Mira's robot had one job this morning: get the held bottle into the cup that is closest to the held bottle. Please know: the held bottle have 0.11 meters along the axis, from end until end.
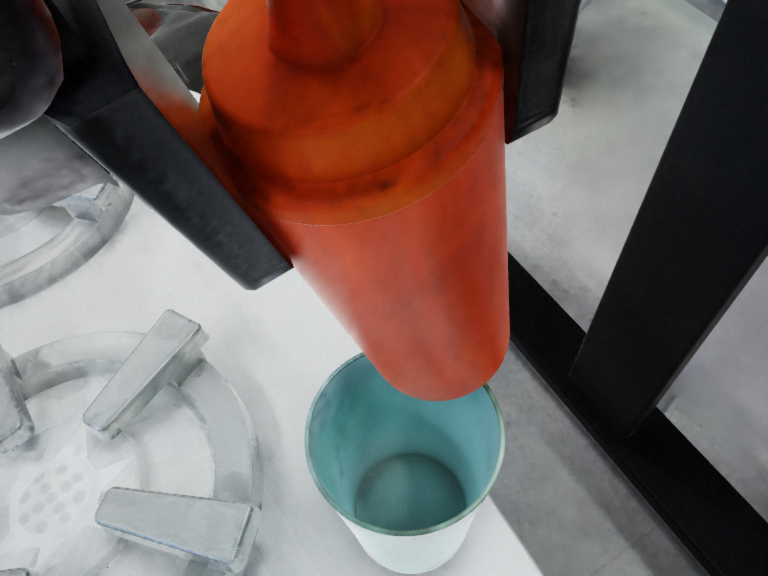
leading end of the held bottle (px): (437, 332)
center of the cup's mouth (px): (403, 429)
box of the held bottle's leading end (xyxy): [370, 269, 509, 402]
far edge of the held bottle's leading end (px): (433, 270)
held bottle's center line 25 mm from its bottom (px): (422, 291)
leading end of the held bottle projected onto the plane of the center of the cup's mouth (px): (437, 352)
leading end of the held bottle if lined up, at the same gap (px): (402, 412)
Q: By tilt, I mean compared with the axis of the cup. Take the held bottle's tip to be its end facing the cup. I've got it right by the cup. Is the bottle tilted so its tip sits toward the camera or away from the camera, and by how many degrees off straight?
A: Tip away from the camera, 12°
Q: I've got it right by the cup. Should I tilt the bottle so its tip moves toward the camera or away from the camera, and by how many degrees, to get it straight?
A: Tip toward the camera, 12°
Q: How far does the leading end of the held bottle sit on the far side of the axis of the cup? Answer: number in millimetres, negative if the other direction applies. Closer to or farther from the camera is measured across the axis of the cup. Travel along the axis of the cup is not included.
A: +20.6
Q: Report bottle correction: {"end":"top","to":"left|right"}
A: {"end":"top","to":"right"}
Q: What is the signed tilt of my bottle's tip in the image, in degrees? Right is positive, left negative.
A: 8°
